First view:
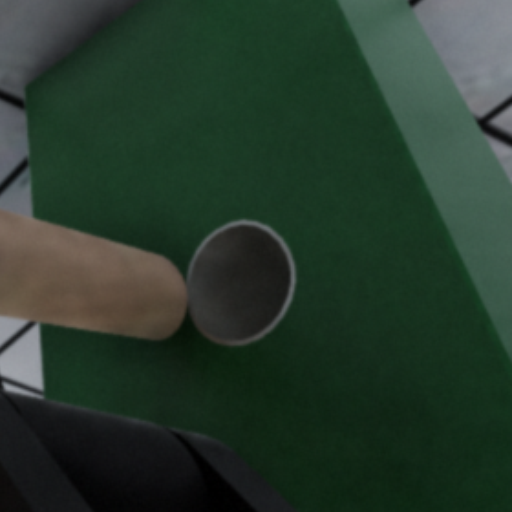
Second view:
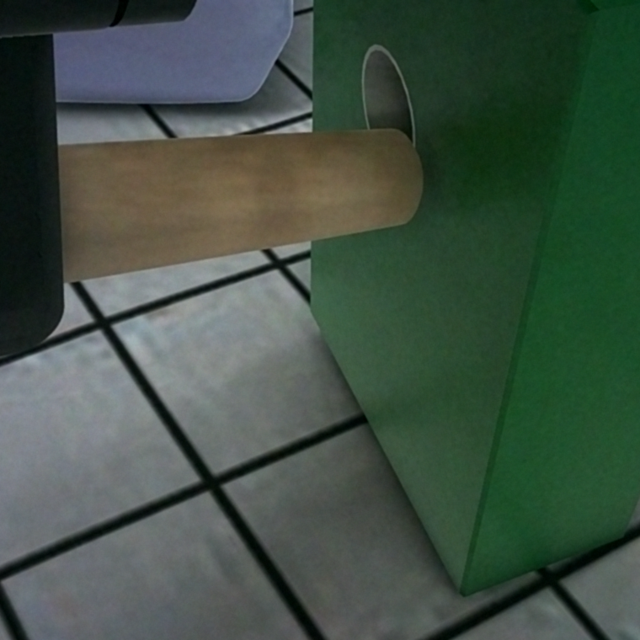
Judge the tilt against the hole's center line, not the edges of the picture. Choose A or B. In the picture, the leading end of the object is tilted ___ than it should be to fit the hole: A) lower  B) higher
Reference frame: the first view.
B

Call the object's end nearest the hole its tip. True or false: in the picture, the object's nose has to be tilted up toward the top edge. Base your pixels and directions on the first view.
False

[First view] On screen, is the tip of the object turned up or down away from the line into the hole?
up

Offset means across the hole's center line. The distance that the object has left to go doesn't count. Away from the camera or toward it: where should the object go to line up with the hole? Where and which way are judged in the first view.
Toward it

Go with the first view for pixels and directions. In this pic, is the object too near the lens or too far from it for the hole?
Too far

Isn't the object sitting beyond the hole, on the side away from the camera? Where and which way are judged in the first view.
Yes

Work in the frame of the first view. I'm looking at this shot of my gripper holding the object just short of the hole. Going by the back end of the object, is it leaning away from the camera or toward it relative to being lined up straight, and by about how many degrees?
Toward the camera, 5°

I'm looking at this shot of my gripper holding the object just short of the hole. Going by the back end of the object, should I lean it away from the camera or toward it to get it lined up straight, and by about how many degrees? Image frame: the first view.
Away from the camera, 5°

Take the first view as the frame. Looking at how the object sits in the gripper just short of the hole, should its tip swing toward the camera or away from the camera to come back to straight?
Its tip should swing 5° toward the camera.

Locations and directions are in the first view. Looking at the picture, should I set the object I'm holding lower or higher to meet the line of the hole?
higher

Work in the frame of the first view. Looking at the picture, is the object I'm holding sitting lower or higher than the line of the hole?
lower
